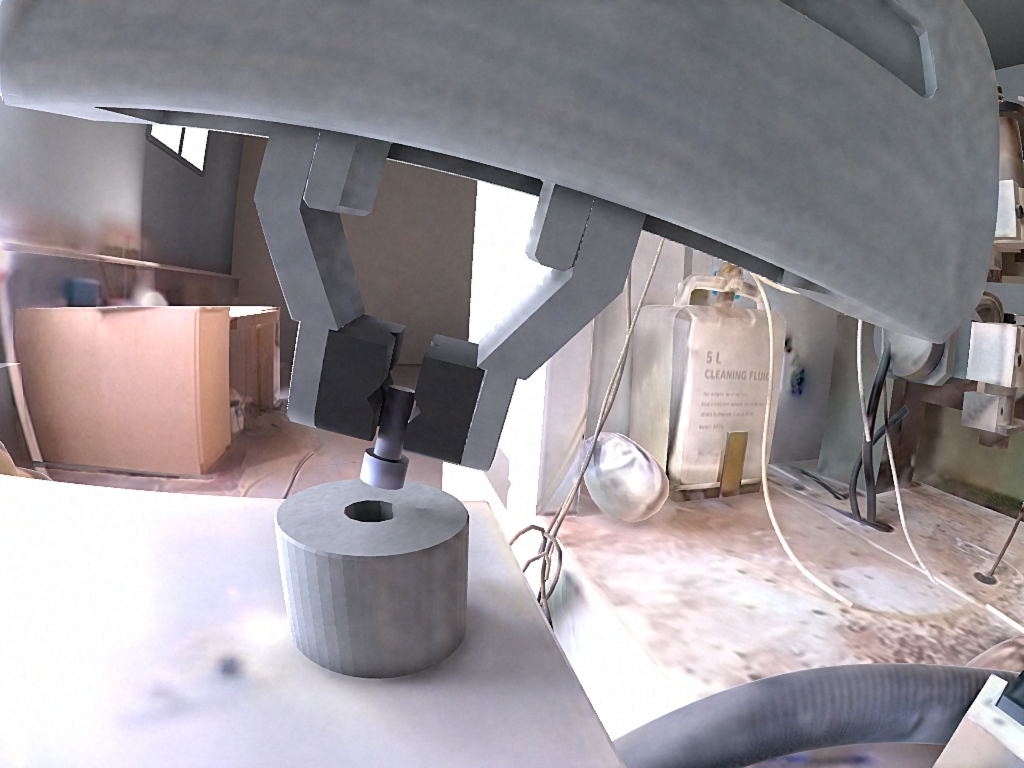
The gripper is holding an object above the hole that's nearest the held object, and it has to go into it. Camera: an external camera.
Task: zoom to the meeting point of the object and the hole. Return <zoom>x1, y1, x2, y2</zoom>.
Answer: <zoom>300, 380, 500, 580</zoom>
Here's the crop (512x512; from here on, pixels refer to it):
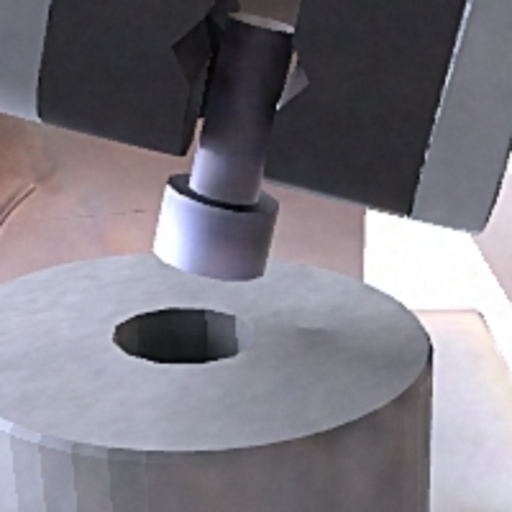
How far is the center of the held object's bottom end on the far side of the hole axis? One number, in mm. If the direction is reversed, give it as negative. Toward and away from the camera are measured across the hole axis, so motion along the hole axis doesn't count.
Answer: 2.6
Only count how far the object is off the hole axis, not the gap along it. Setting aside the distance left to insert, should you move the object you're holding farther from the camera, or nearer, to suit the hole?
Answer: Nearer
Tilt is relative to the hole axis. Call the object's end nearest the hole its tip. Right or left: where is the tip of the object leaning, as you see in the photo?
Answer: left
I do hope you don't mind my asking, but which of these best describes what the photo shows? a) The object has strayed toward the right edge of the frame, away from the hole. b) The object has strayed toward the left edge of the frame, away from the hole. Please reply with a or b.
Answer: a
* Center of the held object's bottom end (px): (208, 258)
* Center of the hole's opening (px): (183, 334)
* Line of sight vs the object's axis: 72°
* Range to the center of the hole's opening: 8.9 cm
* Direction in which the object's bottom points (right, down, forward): [-0.26, 0.96, 0.07]
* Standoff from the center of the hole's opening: 4.6 mm
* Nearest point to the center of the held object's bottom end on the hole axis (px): (181, 272)
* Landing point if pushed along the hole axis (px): (210, 319)
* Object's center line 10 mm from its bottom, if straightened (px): (207, 117)
